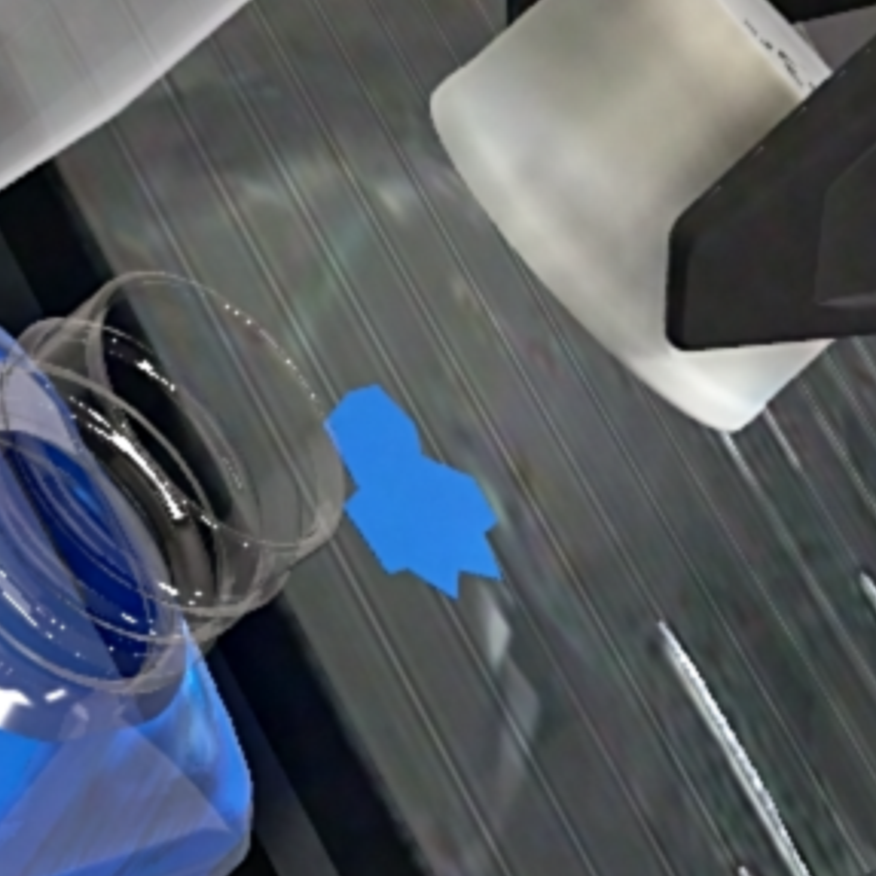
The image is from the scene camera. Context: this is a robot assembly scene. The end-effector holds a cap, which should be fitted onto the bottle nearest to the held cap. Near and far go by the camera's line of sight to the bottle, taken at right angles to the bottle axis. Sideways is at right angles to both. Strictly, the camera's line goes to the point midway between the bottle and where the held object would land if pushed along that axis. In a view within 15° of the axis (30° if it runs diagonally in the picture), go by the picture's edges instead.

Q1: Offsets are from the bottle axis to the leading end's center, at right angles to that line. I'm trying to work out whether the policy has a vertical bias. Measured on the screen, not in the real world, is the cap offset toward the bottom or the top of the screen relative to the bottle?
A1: Bottom
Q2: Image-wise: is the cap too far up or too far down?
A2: Too far down
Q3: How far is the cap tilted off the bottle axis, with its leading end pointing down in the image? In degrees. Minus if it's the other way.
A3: 4
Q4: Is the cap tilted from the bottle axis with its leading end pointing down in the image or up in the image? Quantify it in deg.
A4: 4° down
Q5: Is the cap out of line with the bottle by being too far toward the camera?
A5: Yes
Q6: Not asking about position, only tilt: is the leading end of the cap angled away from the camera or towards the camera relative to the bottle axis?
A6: Towards
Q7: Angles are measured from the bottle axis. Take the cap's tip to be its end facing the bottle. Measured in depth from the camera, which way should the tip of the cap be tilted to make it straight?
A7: Away from the camera
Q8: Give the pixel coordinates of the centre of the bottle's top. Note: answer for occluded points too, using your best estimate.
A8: (224, 408)
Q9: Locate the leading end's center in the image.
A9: (587, 260)
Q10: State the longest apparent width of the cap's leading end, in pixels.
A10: 455
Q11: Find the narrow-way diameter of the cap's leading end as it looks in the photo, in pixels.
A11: 91
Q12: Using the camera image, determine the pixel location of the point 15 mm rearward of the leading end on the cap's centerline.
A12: (712, 147)
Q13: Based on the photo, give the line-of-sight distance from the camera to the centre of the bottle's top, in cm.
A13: 27.2 cm
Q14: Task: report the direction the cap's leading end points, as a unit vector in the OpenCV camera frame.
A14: [-0.71, 0.64, 0.30]
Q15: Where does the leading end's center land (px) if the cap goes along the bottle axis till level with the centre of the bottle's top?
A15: (259, 517)
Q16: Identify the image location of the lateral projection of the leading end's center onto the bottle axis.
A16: (541, 147)
